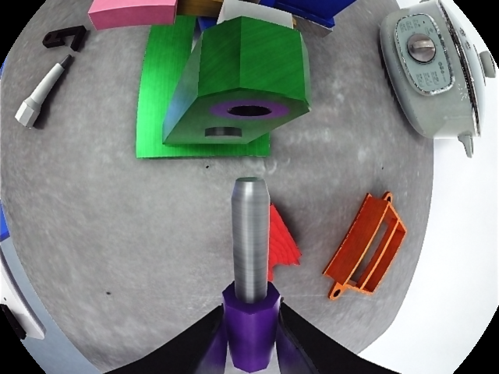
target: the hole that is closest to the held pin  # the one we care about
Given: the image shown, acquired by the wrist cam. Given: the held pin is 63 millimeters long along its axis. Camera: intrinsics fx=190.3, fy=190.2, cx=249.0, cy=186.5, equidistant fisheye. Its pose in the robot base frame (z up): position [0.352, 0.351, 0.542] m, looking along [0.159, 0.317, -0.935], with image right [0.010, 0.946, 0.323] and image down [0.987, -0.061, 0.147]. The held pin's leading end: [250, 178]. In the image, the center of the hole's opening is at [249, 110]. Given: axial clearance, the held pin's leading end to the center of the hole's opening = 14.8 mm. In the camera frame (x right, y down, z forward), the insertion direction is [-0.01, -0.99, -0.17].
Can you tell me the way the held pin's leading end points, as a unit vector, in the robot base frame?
[-1.00, 0.00, 0.01]
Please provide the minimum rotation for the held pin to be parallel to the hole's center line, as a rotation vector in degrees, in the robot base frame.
[0, 0, 0]
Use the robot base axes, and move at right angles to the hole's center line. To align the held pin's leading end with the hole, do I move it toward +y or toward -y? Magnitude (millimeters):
1.4 mm +y
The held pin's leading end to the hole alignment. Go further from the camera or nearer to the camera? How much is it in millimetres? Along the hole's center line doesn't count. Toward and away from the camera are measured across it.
4.6 mm further
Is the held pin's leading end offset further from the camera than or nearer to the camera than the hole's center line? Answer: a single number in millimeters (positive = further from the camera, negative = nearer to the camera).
-4.6
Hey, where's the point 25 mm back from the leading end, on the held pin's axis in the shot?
[250, 281]
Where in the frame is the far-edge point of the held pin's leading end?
[250, 176]
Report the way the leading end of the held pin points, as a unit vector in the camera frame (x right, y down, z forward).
[-0.01, -0.99, -0.16]
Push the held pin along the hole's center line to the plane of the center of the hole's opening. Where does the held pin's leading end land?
[249, 105]
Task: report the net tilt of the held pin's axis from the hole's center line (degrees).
0
